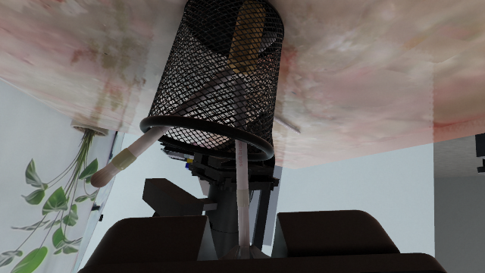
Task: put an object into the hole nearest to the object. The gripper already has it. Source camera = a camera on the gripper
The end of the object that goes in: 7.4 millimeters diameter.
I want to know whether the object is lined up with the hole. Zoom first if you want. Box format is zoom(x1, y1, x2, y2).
zoom(190, 40, 290, 140)
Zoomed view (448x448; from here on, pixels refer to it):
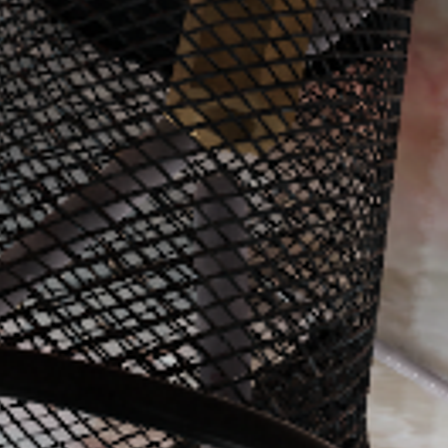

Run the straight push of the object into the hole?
Not yet. Tilt the object's rear end 13.7° to the left and 14.0° nearer to the camera, pivoting on its leading end. Shift the object 2 mm further from the camera. Then slide it straight in.
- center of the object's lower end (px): (218, 174)
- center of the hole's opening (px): (227, 123)
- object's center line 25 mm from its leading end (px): (224, 355)
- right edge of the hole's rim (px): (256, 129)
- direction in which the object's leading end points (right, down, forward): [-0.03, -1.00, -0.02]
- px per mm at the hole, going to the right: 7.1
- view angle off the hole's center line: 60.3°
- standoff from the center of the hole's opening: 9 mm
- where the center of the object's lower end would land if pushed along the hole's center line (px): (230, 117)
